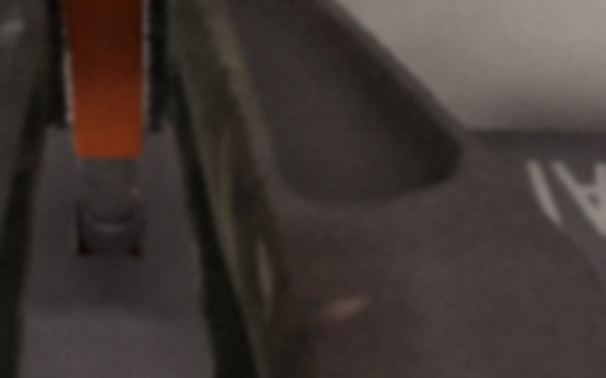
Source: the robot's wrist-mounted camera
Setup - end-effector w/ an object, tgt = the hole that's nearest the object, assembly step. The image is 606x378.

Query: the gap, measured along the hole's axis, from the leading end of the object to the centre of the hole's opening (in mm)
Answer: 3.7 mm
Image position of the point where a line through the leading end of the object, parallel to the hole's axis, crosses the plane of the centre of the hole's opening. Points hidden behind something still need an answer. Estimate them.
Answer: [111, 252]
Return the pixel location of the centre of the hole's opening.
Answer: [108, 229]
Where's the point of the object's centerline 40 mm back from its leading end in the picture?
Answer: [105, 27]
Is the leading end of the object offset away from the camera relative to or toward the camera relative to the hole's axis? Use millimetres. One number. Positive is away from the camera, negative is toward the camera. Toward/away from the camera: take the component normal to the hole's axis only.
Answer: -4.1
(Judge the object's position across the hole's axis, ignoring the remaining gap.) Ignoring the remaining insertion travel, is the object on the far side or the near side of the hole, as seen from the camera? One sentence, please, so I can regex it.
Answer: It is on the near side.
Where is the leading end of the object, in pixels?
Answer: [111, 233]
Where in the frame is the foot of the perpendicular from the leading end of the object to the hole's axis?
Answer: [108, 209]
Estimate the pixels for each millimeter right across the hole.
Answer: 7.3
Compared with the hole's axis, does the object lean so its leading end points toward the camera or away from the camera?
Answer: away
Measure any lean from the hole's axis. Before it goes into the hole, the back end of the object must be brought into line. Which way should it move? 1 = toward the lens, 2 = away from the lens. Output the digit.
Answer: 2
